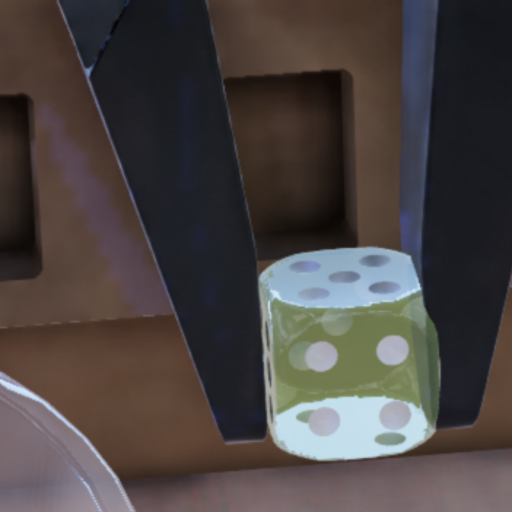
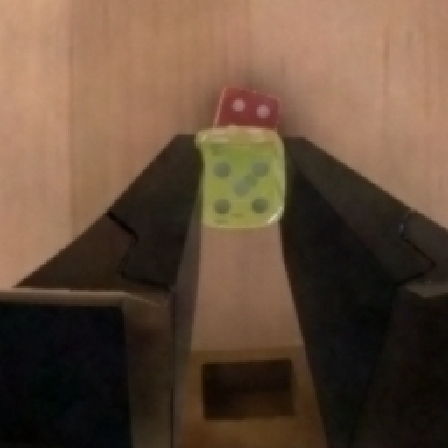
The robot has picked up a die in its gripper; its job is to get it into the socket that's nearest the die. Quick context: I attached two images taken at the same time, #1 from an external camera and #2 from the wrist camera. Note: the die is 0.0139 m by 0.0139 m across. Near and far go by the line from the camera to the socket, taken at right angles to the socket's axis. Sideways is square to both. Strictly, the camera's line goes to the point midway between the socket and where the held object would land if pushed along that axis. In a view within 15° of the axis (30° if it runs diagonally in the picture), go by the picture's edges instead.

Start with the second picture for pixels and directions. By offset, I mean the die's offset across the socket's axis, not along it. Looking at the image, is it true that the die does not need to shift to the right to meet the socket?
No
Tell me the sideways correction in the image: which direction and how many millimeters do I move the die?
Right, 2.3 mm
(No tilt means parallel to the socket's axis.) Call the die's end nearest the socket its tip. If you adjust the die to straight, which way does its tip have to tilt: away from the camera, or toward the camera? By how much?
Away from the camera, 3 degrees
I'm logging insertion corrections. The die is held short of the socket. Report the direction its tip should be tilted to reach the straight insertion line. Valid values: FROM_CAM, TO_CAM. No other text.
FROM_CAM
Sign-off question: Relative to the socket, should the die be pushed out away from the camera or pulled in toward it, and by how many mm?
In toward the camera, 2.5 mm
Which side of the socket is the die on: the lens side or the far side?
the far side
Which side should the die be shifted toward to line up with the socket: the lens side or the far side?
the lens side
